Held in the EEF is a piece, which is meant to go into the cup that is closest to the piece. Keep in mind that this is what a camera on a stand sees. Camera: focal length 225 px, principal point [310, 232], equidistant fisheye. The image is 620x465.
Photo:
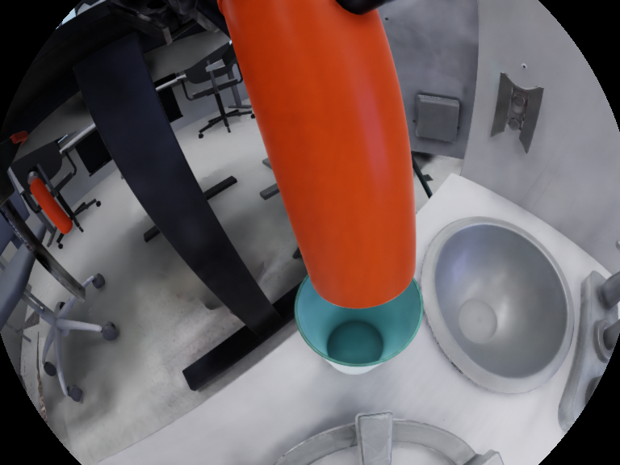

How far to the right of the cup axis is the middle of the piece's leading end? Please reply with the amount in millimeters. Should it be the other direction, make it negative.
0.3
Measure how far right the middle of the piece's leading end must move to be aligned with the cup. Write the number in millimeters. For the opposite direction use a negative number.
-0.3
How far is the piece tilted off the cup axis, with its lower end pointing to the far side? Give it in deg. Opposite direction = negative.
-12.8
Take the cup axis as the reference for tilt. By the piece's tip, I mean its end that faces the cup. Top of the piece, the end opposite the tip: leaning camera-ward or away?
Away
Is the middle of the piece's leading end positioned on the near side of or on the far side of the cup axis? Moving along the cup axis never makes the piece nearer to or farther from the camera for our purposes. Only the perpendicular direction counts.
Far side
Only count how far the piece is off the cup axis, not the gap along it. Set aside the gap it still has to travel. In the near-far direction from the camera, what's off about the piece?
It's too far from the camera.
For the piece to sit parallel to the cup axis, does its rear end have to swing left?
No
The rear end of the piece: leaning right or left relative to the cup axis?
Left
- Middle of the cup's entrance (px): [359, 301]
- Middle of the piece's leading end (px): [362, 268]
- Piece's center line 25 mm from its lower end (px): [350, 199]
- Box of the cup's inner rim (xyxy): [297, 252, 419, 362]
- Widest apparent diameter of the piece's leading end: 105 px
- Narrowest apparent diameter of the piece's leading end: 72 px
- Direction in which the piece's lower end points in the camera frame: [0.26, 0.82, 0.50]
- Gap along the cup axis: 13.8 mm
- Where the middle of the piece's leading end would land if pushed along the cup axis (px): [361, 288]
